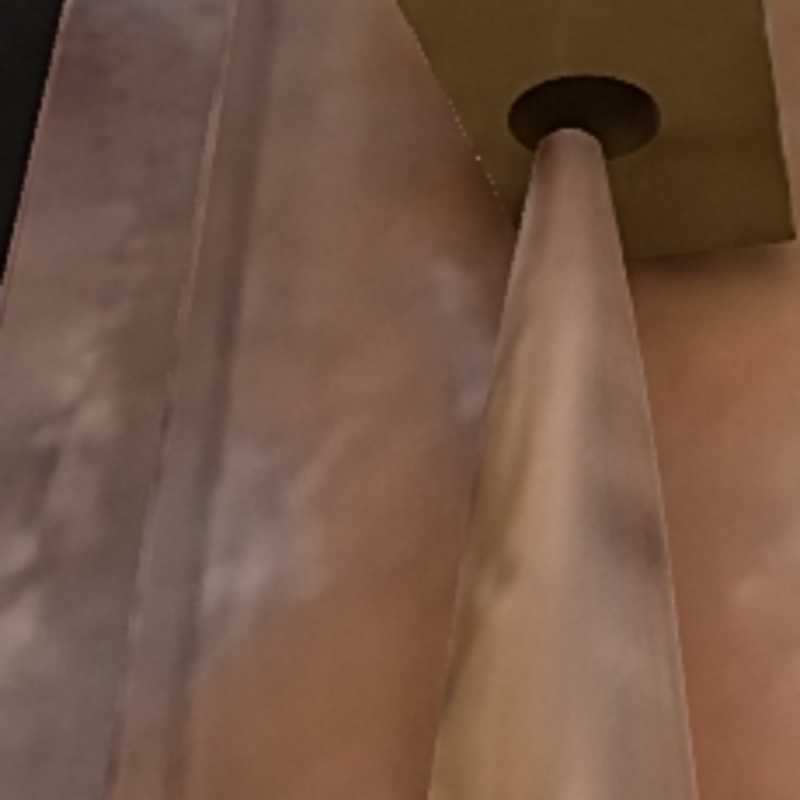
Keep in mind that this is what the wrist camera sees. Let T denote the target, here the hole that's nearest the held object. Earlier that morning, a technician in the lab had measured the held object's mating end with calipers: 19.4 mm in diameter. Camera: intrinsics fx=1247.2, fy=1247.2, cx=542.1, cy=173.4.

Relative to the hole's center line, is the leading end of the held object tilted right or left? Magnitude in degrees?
right, 1°
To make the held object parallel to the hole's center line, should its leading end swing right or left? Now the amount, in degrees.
left, 1°
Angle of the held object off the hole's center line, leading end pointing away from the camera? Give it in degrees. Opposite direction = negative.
0
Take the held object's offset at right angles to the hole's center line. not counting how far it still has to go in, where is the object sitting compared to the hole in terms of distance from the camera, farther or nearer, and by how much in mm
farther, 2.0 mm
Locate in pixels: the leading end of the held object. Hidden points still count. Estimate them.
[569, 136]
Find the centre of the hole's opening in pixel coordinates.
[584, 120]
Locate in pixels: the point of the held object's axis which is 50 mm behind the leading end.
[565, 498]
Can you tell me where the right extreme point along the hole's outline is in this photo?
[661, 120]
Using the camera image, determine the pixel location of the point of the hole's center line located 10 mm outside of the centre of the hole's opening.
[585, 184]
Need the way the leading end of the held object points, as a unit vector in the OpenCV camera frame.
[0.02, -0.84, 0.54]
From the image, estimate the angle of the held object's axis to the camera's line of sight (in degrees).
56°
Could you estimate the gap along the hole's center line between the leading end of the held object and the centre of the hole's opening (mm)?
1.1 mm
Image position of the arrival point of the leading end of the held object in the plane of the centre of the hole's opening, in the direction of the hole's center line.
[569, 129]
